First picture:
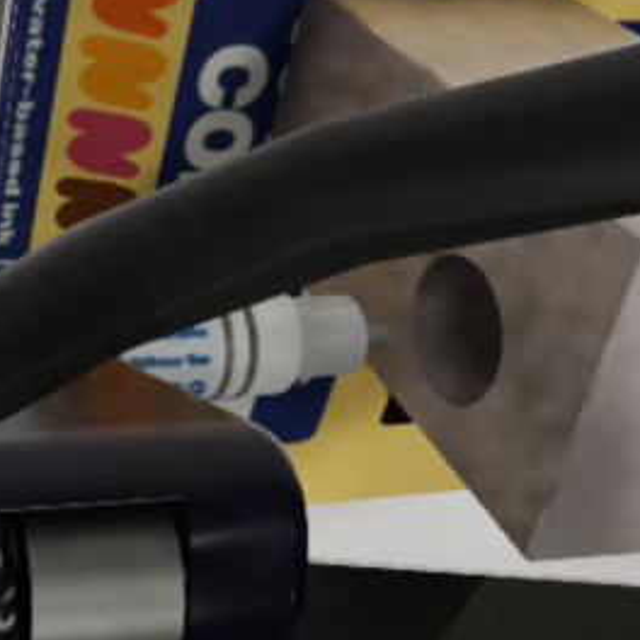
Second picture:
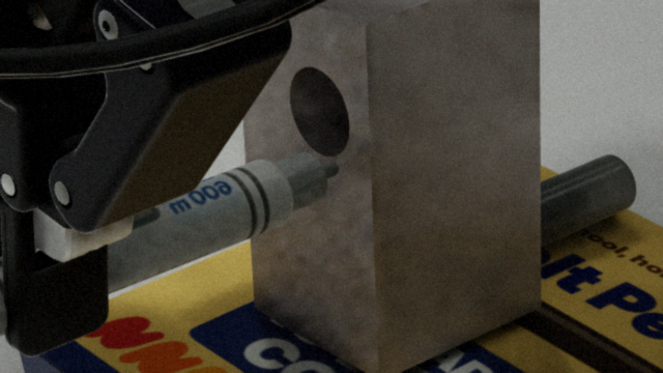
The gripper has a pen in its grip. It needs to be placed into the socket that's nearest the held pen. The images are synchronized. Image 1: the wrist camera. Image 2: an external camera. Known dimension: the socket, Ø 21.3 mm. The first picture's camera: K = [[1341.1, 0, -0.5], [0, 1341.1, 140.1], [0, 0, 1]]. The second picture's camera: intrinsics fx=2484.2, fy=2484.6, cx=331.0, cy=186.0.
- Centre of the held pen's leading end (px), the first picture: [393, 332]
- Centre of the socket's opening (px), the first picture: [454, 329]
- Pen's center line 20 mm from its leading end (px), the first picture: [272, 338]
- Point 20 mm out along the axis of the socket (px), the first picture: [327, 332]
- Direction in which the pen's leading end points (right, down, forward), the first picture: [0.96, -0.01, 0.28]
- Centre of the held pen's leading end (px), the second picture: [337, 166]
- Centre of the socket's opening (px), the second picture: [319, 112]
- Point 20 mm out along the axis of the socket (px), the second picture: [250, 138]
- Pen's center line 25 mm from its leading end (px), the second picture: [251, 199]
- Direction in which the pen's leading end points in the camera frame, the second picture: [0.76, -0.29, 0.58]
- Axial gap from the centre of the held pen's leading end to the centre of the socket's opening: 1.6 mm
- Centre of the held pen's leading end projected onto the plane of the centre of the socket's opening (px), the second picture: [342, 164]
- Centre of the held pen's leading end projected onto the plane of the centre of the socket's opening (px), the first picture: [402, 332]
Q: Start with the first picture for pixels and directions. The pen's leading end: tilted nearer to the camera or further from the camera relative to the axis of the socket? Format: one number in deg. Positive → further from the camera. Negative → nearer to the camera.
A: 0
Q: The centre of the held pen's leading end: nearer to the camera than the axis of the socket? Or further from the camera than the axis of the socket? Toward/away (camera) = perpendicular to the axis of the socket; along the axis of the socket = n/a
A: Further
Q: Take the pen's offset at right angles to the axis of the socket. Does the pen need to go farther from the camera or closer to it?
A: Closer to the camera, by 13.1 mm.
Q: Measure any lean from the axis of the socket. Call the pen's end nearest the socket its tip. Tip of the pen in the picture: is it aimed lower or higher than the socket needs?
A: higher
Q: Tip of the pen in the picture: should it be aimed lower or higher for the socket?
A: lower
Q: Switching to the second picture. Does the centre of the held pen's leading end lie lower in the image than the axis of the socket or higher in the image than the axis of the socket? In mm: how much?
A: Lower, 13.0 mm
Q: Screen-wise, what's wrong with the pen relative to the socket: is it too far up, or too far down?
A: It's too far down on the screen.
